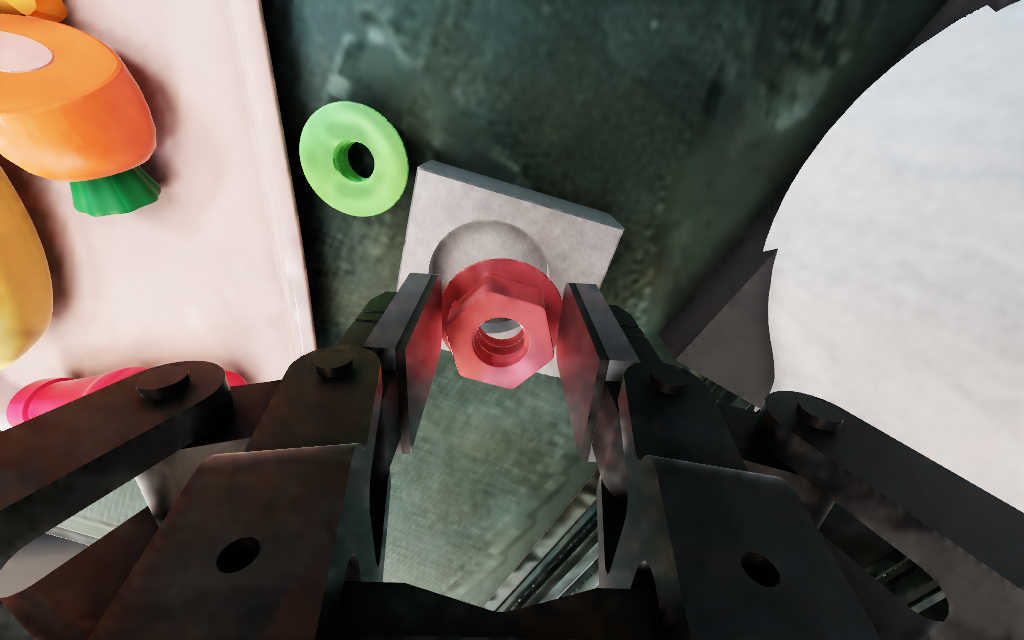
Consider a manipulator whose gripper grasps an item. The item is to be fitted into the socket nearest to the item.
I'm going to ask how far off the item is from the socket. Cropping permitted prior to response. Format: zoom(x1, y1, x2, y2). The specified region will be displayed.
zoom(370, 140, 650, 420)
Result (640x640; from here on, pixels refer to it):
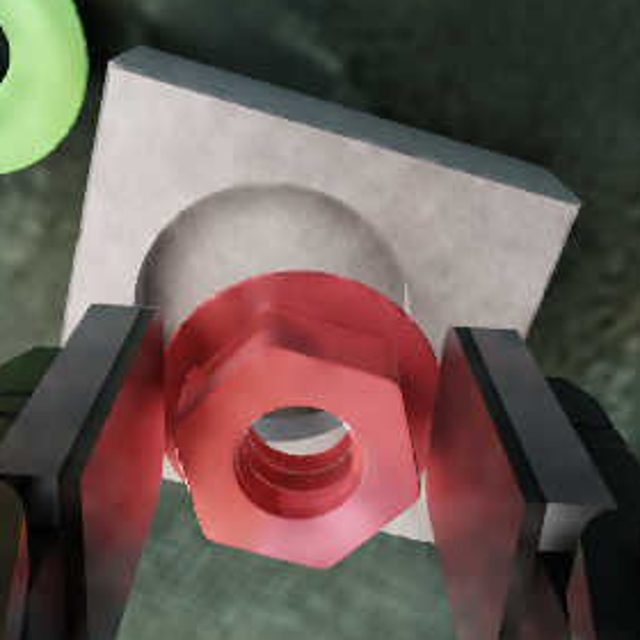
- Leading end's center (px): [299, 408]
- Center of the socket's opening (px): [271, 320]
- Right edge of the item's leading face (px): [442, 422]
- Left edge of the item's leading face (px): [154, 395]
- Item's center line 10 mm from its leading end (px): [298, 449]
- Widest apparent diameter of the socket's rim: 277 px
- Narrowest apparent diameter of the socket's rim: 258 px
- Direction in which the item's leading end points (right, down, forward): [-0.01, -0.43, 0.90]
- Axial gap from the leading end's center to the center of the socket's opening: 28.0 mm
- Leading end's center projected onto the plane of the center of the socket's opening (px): [304, 321]
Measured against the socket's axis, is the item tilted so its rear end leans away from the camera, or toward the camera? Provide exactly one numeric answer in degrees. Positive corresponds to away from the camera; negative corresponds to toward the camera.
-0.8
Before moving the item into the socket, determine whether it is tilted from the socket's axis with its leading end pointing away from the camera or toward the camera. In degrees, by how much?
0.8 deg away
